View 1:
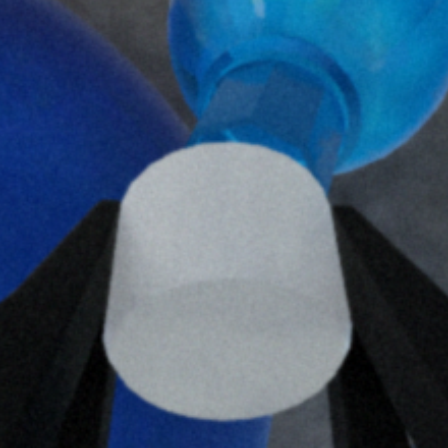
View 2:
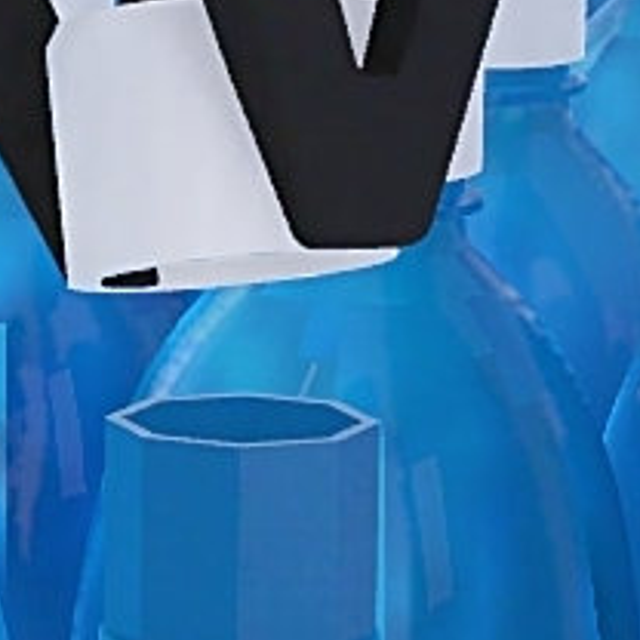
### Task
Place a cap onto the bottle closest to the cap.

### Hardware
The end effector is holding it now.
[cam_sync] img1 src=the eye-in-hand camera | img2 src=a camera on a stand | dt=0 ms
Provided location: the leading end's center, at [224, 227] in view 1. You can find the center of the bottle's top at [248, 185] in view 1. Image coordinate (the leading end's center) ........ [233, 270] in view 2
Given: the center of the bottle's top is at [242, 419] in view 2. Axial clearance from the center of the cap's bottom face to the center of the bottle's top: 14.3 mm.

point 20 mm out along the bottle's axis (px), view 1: [215, 260]
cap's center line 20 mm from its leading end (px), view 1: [227, 332]
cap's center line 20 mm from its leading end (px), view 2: [212, 56]
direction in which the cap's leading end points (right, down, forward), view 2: [0.10, 0.99, -0.04]
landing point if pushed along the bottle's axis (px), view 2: [230, 422]
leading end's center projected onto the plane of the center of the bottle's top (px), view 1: [247, 176]
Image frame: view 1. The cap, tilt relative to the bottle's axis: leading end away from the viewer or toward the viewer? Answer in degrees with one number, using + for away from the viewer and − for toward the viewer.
-1.1
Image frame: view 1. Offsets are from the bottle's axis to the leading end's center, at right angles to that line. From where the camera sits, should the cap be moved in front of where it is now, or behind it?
behind
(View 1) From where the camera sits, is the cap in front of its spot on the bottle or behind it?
in front
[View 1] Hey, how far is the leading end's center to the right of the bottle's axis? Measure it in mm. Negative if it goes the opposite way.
-1
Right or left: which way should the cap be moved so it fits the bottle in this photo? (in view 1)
right
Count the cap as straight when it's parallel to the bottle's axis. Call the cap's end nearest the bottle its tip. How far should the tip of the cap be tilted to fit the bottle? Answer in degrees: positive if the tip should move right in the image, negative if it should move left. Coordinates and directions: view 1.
+16.7°
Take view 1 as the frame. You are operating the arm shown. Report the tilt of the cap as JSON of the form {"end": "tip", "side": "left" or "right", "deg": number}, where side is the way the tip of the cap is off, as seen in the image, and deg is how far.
{"end": "tip", "side": "left", "deg": 16.7}
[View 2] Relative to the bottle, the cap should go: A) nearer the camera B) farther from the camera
B
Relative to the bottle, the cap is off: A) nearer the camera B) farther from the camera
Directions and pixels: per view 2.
A
